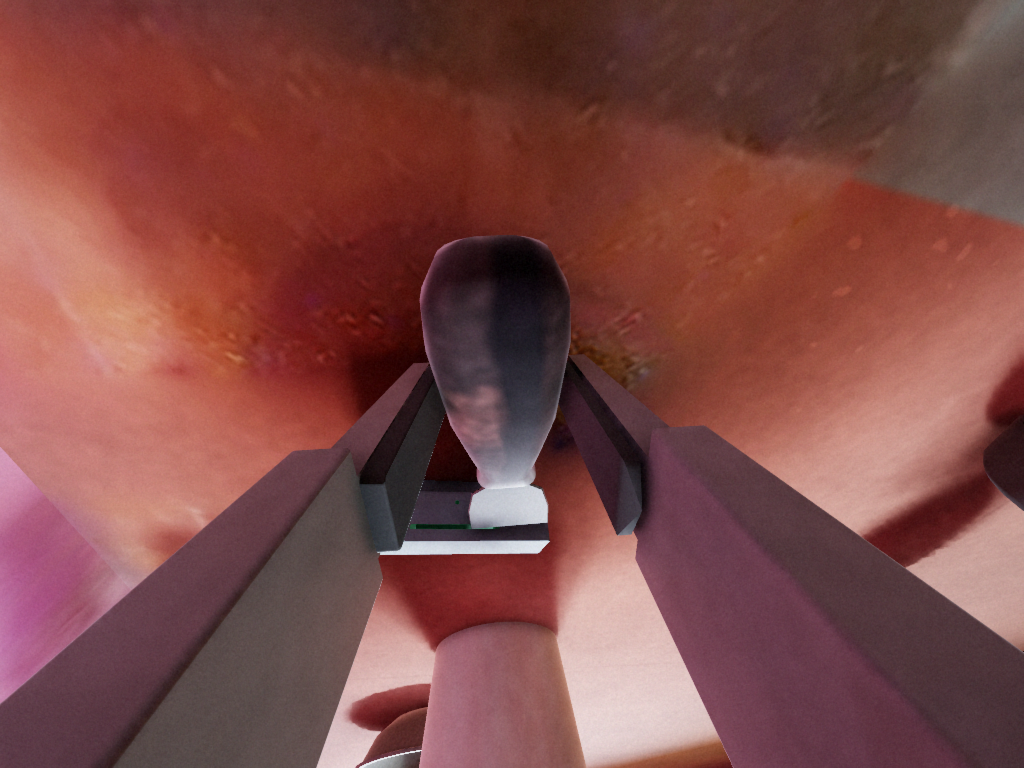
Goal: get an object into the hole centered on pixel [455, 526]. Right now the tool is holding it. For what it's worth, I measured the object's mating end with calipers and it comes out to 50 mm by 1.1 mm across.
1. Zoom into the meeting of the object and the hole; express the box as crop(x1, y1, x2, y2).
crop(260, 240, 680, 660)
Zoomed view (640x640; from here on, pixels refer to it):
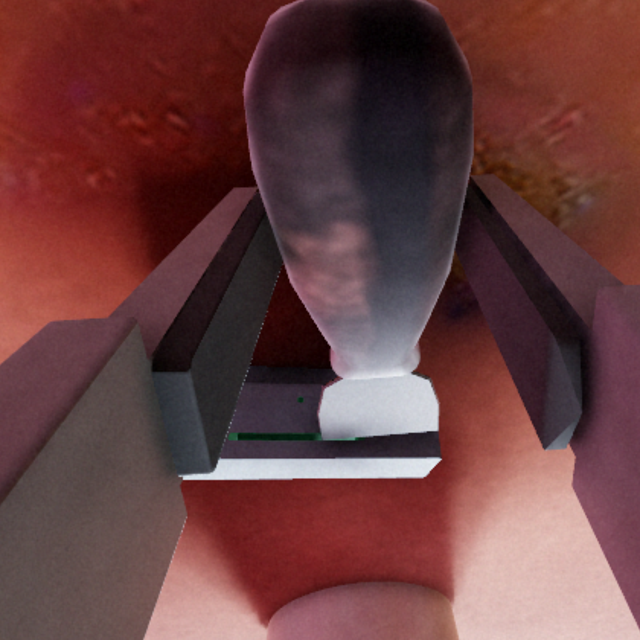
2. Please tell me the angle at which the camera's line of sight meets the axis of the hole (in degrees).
17.2
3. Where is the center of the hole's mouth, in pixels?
[298, 436]
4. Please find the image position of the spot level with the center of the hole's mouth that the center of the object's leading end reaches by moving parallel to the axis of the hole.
[377, 439]
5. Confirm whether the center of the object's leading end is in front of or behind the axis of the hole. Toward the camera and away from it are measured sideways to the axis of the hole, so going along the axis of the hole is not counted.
Behind
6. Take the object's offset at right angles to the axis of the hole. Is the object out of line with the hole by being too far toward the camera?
No
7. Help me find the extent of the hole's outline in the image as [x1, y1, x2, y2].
[235, 433, 358, 440]
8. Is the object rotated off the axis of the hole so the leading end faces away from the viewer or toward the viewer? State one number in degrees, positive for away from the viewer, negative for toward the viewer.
+8.6
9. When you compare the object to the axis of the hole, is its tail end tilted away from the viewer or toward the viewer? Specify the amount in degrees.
8.6 degrees toward
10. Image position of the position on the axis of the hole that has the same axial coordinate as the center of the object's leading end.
[299, 431]
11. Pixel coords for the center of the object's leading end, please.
[380, 434]
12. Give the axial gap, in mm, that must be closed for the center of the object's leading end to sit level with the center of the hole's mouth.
7.2 mm
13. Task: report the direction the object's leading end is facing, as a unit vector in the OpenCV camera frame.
[0.01, 0.59, 0.81]
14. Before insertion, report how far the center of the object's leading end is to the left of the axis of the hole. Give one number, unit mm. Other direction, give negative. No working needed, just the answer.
-32.2
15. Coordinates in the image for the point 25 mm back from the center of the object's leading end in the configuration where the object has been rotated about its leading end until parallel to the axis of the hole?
[391, 413]
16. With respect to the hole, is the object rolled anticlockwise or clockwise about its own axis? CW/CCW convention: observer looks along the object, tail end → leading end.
Anticlockwise
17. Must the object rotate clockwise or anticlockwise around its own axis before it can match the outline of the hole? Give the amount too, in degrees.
1.8 degrees clockwise
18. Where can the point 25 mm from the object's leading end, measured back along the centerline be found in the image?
[379, 419]
